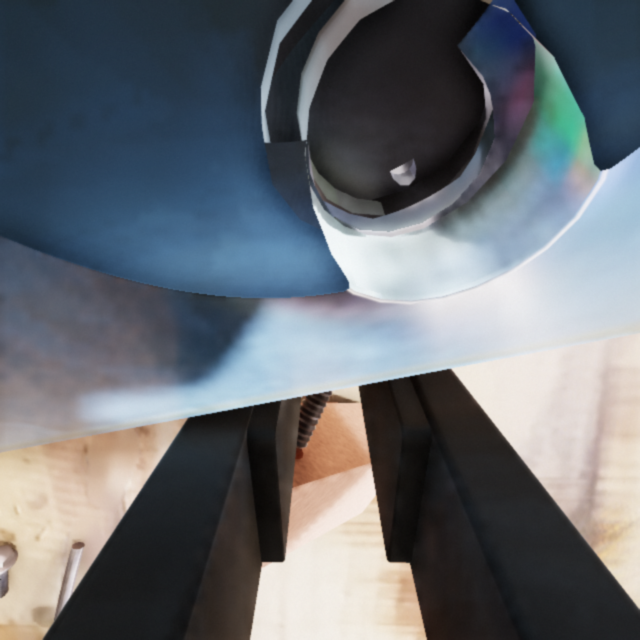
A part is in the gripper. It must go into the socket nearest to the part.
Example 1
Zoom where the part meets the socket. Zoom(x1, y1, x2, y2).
zoom(240, 370, 360, 490)
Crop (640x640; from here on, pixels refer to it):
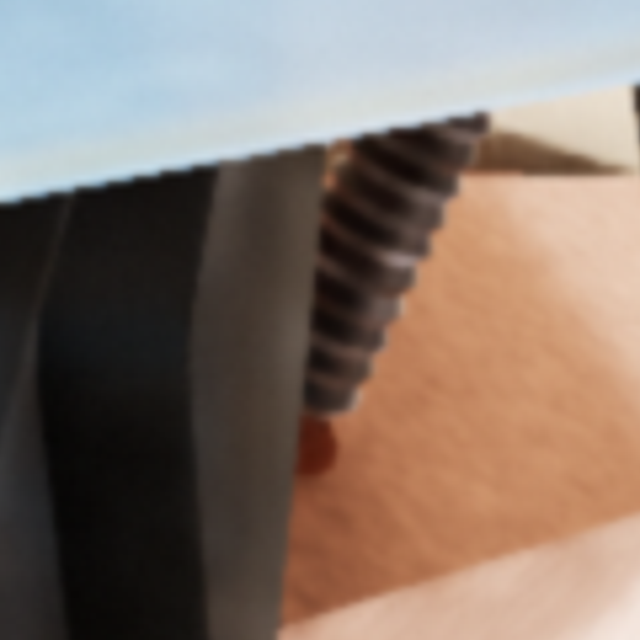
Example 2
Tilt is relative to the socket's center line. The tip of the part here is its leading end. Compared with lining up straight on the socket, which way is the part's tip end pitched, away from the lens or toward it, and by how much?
Toward the lens, 8°
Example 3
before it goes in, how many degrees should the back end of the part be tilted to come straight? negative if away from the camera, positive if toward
+8°
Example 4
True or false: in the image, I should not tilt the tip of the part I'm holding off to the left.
False
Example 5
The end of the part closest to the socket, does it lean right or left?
It leans right.
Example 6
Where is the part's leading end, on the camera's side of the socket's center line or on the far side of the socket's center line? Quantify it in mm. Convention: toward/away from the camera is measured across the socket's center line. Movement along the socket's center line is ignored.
Far side, 1.8 mm
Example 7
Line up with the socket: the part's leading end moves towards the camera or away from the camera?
Towards
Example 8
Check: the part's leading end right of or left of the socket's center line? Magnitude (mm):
0.0 mm
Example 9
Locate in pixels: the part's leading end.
(293, 390)
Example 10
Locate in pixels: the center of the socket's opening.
(274, 417)
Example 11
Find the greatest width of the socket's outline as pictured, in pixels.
150 px
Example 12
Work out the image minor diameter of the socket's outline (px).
80 px
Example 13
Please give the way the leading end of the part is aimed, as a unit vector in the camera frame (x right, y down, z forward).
[-0.43, 0.90, 0.02]
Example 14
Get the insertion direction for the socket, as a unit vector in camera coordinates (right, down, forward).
[-0.54, 0.82, 0.18]
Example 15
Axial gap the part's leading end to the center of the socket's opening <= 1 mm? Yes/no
Yes
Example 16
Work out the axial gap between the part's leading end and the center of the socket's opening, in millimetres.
0.6 mm
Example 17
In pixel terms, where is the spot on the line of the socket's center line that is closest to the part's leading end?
(281, 408)
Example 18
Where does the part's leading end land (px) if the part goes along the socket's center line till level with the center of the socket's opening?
(286, 400)
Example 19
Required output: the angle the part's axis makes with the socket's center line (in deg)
12°
